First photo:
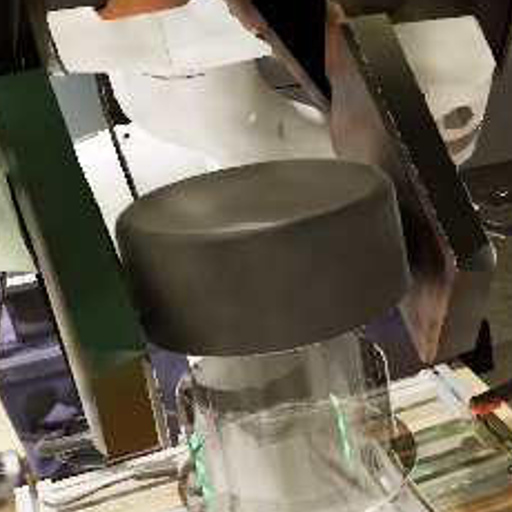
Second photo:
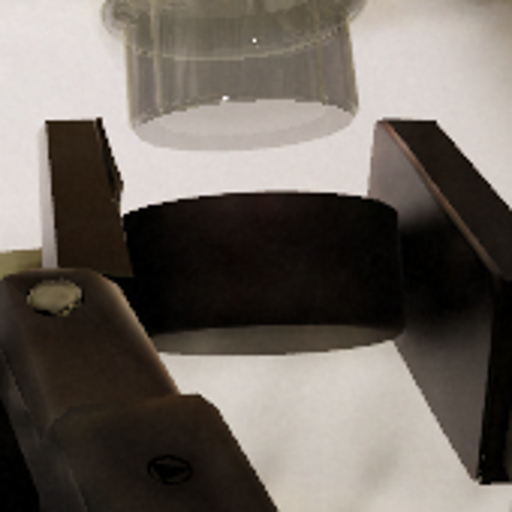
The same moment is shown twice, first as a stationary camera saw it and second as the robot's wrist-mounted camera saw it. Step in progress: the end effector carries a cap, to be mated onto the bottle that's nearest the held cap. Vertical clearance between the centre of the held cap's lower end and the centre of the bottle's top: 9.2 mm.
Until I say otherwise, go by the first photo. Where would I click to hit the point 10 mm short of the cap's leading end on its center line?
[260, 217]

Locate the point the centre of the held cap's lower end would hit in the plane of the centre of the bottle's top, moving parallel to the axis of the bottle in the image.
[294, 373]

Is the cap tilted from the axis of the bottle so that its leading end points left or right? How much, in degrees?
1° right

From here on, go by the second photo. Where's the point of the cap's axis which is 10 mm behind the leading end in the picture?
[260, 315]

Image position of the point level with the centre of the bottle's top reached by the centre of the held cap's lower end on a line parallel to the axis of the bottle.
[246, 135]

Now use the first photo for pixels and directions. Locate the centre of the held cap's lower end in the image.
[279, 301]

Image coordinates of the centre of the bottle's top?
[279, 366]

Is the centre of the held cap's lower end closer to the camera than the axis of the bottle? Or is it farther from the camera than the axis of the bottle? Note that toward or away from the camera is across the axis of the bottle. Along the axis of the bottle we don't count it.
Closer

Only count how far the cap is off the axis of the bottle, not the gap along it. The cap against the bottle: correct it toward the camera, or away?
away

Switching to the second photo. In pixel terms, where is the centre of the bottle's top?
[242, 129]

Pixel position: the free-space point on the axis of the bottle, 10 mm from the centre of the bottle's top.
[249, 222]

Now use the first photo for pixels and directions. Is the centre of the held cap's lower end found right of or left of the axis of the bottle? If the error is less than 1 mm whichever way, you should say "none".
Right

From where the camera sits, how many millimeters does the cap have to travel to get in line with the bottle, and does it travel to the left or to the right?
1 mm, to the left

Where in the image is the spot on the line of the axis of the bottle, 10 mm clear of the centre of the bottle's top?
[263, 288]

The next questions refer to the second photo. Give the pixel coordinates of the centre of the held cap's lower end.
[253, 219]
